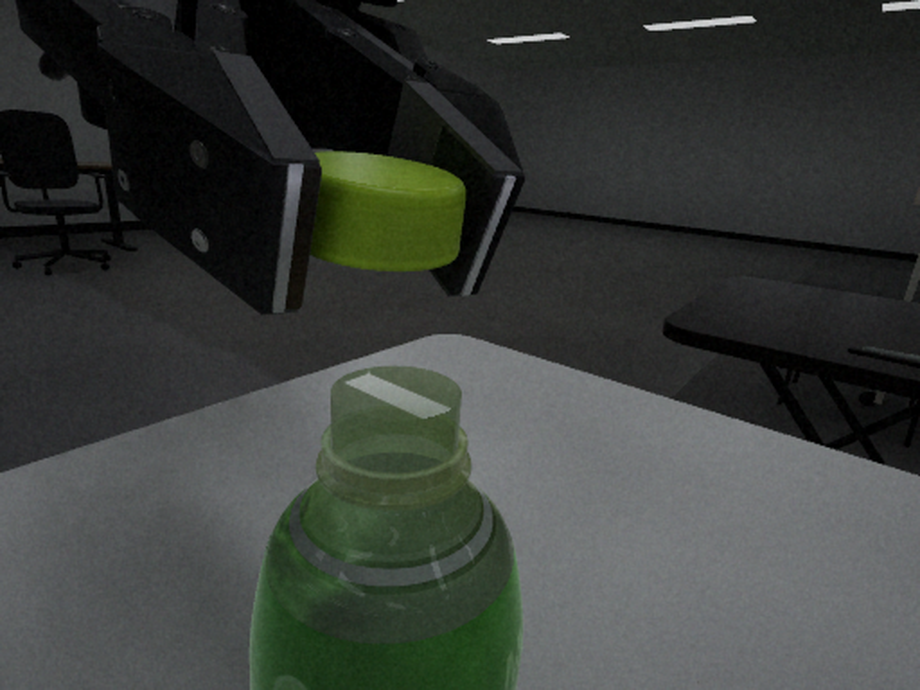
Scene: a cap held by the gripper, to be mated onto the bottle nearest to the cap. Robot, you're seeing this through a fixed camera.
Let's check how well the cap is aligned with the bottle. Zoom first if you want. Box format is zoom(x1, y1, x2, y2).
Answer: zoom(230, 100, 600, 470)
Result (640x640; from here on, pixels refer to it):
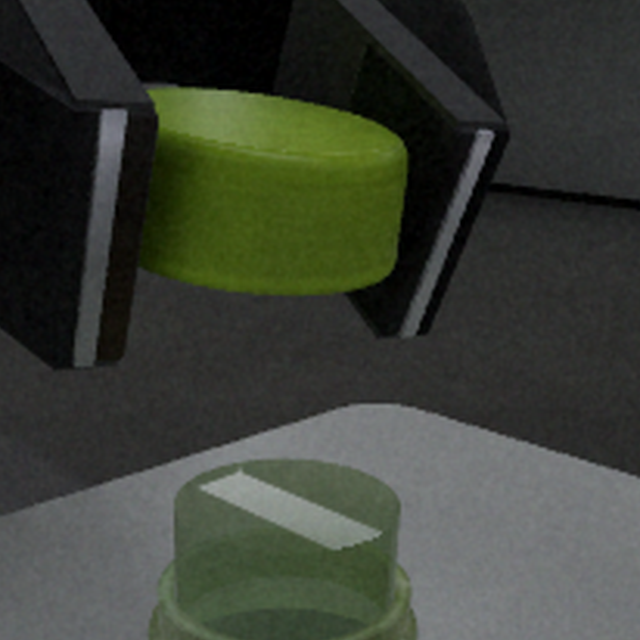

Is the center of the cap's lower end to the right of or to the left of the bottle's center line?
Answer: Left

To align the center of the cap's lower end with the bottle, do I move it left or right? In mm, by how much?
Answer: Right, 4.7 mm

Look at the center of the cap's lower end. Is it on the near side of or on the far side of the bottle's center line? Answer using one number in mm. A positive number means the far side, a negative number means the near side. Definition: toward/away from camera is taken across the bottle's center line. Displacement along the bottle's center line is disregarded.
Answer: -0.3

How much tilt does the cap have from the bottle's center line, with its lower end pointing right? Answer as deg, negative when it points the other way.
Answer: -4.1

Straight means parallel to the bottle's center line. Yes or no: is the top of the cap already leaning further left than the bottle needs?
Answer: no

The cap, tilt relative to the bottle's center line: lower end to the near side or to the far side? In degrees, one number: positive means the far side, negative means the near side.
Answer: +8.8

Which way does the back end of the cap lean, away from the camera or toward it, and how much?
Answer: Toward the camera, 8.8 degrees.

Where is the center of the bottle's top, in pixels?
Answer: (288, 500)

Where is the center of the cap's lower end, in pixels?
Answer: (250, 241)

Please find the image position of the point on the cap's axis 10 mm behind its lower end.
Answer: (259, 142)

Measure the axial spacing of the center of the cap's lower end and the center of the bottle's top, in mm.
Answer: 29.3 mm
